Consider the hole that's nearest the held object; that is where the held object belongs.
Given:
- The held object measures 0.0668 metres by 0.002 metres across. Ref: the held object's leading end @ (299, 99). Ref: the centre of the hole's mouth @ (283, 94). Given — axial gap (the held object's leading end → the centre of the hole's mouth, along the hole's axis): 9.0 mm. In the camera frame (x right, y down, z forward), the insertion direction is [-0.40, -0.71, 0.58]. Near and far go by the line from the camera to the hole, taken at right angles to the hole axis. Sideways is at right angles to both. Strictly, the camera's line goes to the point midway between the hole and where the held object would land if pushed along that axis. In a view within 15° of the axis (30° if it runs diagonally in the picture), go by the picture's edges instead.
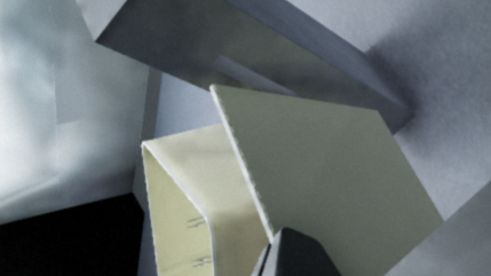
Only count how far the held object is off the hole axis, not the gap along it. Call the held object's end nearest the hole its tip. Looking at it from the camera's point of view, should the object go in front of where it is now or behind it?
behind
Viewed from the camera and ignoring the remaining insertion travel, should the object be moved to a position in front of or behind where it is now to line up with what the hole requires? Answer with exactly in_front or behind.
behind
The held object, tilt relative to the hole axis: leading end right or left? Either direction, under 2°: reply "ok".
Right
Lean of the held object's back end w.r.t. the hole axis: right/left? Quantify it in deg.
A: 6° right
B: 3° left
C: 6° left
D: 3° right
C
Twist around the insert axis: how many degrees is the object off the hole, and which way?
18°, counterclockwise
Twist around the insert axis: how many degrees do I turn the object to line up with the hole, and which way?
18°, clockwise
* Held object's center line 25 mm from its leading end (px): (330, 158)
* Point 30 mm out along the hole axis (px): (327, 158)
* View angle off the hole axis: 53°
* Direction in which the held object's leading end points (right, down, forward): [-0.29, -0.75, 0.59]
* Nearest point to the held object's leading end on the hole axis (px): (296, 112)
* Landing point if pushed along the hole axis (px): (287, 81)
